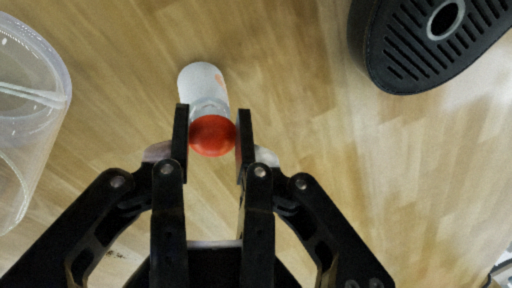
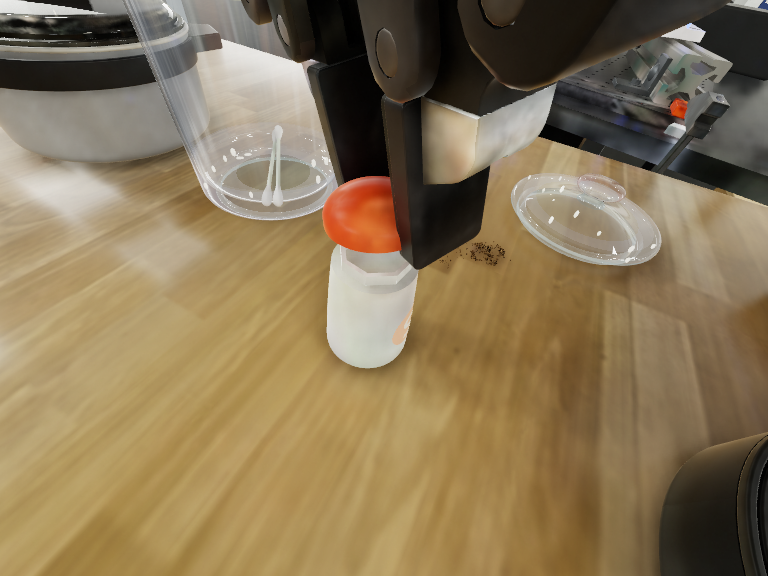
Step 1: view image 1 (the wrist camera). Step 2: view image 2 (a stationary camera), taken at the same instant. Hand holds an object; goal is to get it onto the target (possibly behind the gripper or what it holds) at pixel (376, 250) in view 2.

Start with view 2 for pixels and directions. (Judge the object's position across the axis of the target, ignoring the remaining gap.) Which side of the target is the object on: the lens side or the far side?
the lens side

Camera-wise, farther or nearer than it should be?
Nearer

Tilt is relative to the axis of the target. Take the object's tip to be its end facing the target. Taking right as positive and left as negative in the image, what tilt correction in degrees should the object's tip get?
-6°

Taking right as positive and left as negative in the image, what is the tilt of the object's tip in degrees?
6°

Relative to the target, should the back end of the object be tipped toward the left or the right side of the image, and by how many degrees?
Toward the right side, 6 degrees

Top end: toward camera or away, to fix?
toward

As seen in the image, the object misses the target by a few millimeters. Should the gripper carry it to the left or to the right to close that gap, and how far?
To the right, 1 mm

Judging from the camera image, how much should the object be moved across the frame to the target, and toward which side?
1 mm toward the right
